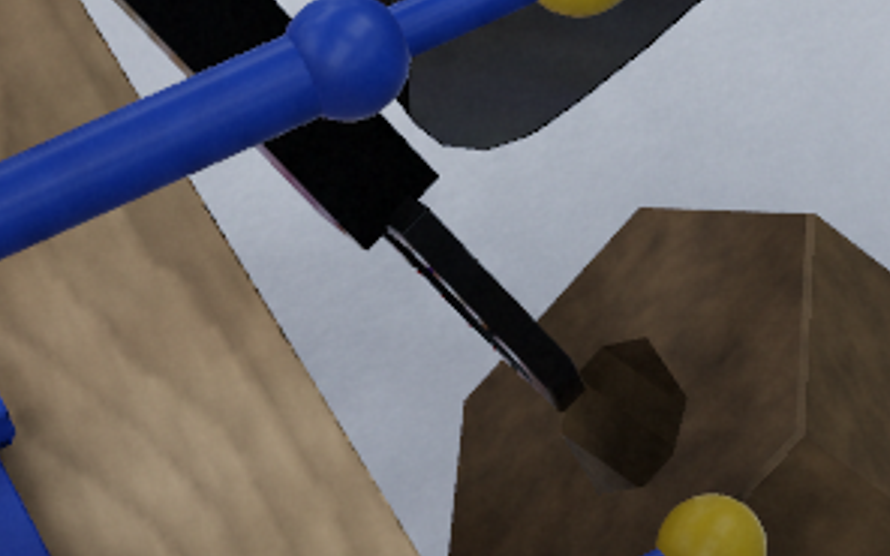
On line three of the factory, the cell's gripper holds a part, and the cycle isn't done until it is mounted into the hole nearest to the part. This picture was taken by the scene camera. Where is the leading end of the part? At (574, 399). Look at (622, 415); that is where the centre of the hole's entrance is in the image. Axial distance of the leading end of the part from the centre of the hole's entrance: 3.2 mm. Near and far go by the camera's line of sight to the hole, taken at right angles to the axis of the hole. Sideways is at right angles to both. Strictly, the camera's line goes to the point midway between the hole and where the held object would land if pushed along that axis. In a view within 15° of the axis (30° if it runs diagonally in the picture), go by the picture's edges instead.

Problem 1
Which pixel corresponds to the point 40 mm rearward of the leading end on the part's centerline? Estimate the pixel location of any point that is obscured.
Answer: (261, 71)
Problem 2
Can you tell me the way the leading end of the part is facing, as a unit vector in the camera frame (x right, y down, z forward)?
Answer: [0.55, 0.62, 0.57]
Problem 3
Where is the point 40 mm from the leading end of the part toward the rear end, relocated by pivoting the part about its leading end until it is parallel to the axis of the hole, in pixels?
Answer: (202, 136)
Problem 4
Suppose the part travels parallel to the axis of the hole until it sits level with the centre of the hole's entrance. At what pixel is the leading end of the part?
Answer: (602, 419)
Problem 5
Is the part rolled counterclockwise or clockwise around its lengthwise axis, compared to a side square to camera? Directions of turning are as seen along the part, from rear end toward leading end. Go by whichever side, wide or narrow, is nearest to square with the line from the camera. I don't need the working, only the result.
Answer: Counterclockwise
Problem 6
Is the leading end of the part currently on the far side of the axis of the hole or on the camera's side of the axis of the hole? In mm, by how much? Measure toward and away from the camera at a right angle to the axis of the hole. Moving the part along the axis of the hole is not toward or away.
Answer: Far side, 2.0 mm
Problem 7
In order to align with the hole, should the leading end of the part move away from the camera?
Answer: No
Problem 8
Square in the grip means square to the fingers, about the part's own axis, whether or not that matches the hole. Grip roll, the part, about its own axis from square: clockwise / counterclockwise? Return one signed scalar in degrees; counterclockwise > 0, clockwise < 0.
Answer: 11
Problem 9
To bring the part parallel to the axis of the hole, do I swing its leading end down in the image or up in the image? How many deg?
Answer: Up, 9°
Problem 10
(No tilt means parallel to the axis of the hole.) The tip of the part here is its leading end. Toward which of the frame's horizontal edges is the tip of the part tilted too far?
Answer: Toward the bottom edge
